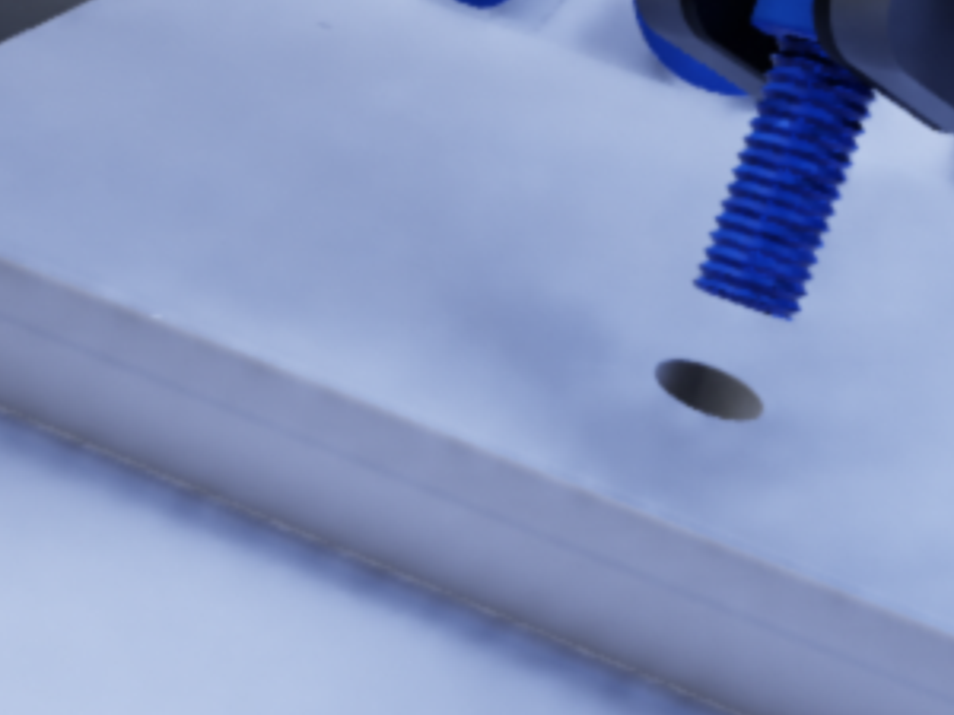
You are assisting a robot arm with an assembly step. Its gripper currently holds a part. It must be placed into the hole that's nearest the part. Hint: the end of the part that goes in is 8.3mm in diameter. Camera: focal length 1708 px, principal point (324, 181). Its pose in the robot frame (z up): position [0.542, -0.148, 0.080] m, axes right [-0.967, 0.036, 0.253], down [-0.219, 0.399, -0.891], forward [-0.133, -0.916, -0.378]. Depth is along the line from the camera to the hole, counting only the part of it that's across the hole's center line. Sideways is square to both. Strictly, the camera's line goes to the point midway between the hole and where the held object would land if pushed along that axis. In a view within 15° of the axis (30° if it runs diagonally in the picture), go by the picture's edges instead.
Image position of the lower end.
(743, 303)
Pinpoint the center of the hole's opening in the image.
(708, 388)
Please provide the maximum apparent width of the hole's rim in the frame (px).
112 px
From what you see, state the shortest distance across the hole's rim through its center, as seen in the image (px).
46 px
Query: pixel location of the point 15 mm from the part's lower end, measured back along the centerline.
(810, 117)
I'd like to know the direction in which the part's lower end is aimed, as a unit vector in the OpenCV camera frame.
[-0.32, 0.94, 0.07]
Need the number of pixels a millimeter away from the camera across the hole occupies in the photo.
5.1
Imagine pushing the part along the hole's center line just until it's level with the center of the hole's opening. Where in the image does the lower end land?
(697, 418)
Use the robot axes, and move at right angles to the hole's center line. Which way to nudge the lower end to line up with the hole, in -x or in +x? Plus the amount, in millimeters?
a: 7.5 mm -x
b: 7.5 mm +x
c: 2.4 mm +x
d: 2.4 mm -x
d
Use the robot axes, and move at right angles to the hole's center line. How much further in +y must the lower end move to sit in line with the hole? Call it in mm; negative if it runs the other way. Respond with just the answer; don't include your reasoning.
-5.7
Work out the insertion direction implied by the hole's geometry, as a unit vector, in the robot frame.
[0.00, 0.00, -1.00]
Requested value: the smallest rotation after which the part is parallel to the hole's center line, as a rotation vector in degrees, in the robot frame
[-17, 6, 0]
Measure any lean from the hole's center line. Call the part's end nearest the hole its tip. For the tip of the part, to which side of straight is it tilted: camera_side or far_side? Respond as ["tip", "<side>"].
["tip", "camera_side"]
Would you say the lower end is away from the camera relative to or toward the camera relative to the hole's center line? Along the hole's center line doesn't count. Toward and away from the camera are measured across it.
Toward
